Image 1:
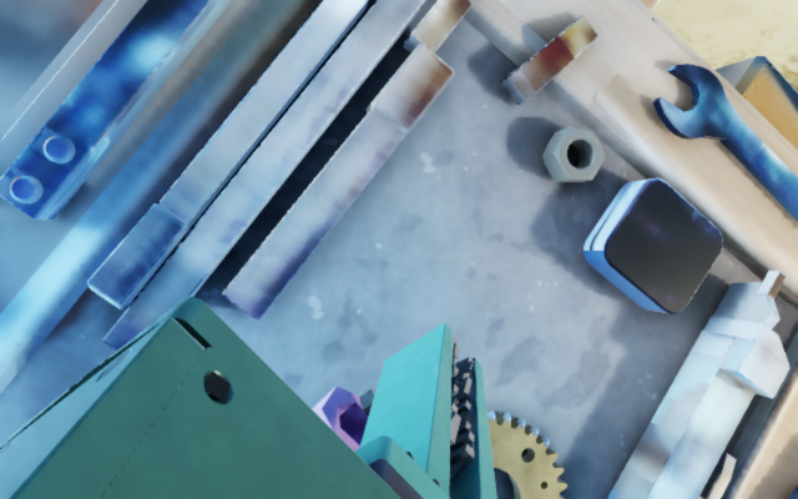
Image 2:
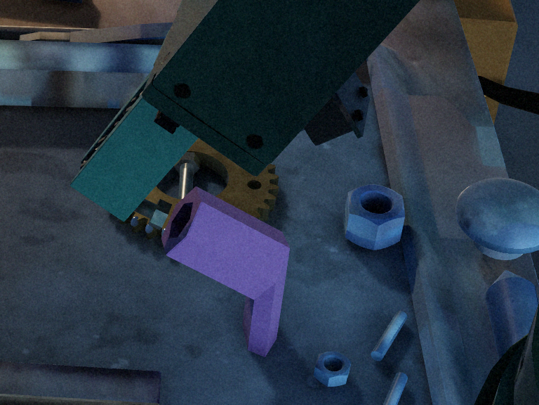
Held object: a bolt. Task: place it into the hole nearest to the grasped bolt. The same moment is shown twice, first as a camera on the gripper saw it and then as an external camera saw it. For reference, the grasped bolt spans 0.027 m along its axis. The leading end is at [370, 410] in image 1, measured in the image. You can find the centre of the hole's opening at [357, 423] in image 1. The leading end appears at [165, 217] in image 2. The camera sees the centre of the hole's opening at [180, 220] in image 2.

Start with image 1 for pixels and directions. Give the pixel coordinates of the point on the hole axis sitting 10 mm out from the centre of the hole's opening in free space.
[377, 405]
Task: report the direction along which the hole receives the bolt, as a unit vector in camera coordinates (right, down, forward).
[-0.65, 0.67, 0.36]
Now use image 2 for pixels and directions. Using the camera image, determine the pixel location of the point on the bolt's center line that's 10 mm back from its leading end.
[141, 206]
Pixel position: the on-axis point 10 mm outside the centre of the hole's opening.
[158, 208]
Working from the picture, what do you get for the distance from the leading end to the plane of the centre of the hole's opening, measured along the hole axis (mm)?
5.0
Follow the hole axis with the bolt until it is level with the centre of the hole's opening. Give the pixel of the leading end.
[177, 223]
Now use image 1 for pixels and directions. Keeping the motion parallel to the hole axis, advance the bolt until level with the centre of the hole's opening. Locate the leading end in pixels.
[360, 419]
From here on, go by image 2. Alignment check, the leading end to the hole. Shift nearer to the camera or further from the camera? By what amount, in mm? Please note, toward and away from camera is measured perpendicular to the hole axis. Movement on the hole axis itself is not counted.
2.3 mm nearer
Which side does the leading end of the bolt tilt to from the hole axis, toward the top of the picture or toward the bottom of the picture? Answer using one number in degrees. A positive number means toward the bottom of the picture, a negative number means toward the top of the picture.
-3
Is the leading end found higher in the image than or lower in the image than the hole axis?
lower
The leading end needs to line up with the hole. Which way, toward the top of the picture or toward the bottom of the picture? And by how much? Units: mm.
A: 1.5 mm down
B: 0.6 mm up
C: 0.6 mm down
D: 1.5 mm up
D
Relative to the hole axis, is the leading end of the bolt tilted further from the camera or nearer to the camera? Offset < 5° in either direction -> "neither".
nearer
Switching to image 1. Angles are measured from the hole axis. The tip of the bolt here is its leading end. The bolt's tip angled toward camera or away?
toward
